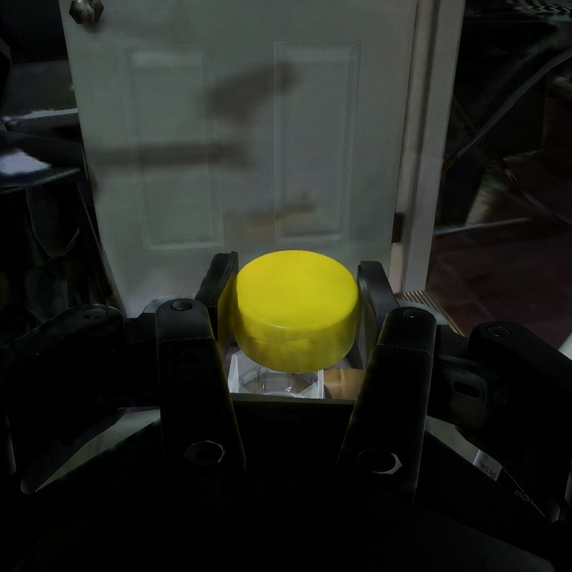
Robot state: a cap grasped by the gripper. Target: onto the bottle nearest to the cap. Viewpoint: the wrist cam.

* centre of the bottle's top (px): (276, 367)
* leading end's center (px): (294, 329)
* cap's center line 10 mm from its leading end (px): (295, 302)
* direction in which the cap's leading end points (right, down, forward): [-0.01, 0.78, 0.63]
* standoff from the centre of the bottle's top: 11 mm
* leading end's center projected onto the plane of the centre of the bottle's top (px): (294, 360)
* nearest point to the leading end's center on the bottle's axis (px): (276, 336)
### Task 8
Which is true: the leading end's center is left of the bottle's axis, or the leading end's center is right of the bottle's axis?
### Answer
right
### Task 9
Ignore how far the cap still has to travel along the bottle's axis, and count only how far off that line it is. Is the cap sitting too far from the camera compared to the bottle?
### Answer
Yes
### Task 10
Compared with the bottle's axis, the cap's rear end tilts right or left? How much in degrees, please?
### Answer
1° right
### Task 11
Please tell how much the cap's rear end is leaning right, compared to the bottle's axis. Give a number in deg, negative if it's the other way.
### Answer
1
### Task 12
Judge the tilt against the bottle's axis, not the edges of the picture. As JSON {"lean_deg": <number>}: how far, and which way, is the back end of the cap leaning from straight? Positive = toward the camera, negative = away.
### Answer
{"lean_deg": 6}
